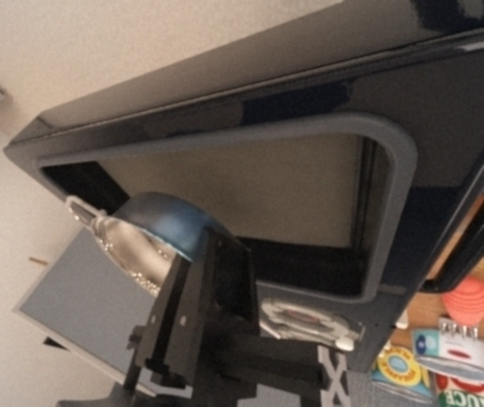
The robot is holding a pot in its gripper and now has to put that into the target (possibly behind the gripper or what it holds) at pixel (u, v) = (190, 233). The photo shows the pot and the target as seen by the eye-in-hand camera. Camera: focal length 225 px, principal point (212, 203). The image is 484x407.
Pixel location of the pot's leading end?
(189, 243)

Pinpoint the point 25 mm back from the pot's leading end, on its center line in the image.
(166, 275)

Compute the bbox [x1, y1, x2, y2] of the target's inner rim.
[30, 125, 404, 304]

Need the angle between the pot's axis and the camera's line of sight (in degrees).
66 deg

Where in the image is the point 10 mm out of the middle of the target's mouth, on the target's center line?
(184, 245)

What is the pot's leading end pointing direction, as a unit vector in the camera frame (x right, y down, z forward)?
[0.48, -0.66, 0.59]

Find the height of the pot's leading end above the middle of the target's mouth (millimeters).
10.5 mm

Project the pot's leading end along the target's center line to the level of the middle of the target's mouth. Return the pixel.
(195, 229)

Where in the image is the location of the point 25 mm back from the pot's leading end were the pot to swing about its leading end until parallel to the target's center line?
(172, 279)

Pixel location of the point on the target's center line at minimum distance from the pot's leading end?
(184, 245)

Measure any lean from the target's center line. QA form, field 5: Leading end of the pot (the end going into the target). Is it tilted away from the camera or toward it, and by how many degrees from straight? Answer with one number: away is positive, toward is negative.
4°

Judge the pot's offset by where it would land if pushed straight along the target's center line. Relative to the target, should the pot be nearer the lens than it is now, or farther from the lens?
Farther

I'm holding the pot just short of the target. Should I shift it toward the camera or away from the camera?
I should shift it away from the camera.

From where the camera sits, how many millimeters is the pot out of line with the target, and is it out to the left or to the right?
2.0 mm, to the right

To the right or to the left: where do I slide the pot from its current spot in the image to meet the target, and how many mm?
To the left, 2.0 mm

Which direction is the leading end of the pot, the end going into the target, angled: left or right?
right

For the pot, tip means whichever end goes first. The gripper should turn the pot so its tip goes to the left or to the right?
So the tip goes to the left.
